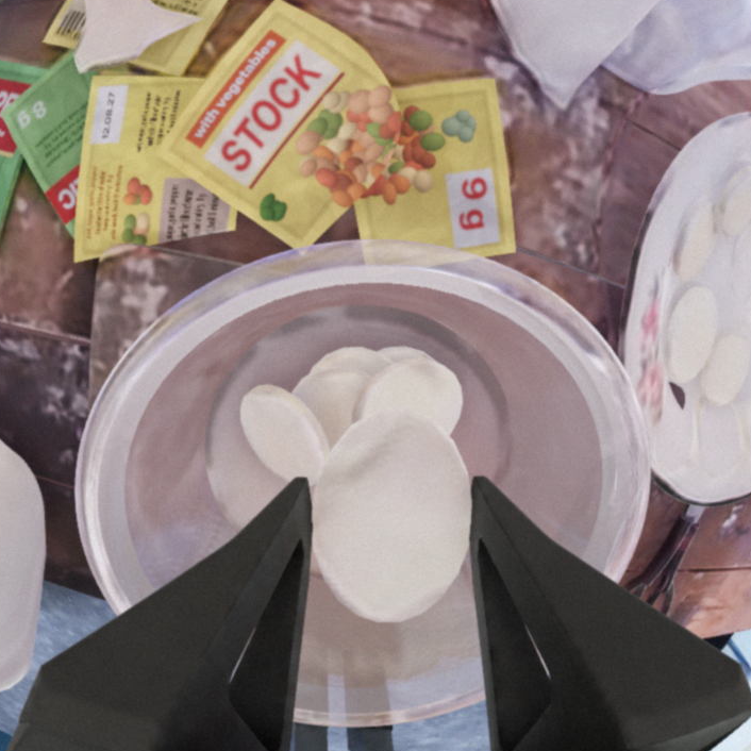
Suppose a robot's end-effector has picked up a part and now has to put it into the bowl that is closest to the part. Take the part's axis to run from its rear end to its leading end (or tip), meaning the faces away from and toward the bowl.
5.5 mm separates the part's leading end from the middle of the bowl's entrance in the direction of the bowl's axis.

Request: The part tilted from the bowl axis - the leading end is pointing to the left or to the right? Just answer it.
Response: right
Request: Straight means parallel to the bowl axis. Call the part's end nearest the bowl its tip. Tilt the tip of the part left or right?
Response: Left
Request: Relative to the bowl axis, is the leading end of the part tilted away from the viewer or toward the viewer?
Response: away
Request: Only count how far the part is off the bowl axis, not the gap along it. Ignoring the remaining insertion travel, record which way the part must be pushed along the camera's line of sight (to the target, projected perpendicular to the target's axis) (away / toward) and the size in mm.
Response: Away, 20.7 mm
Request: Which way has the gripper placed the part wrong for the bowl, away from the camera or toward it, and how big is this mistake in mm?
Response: Toward the camera, 20.7 mm.
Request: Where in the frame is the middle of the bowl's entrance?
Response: (376, 571)
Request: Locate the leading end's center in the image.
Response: (391, 522)
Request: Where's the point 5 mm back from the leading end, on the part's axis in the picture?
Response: (389, 532)
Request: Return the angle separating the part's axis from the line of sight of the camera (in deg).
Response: 31
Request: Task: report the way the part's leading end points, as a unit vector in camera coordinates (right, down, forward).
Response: [0.10, -0.24, 0.97]
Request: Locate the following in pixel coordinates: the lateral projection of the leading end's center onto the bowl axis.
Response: (377, 584)
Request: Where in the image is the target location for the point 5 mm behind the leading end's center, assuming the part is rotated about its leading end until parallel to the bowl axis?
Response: (393, 533)
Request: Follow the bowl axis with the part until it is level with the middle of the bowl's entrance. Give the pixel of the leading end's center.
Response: (388, 510)
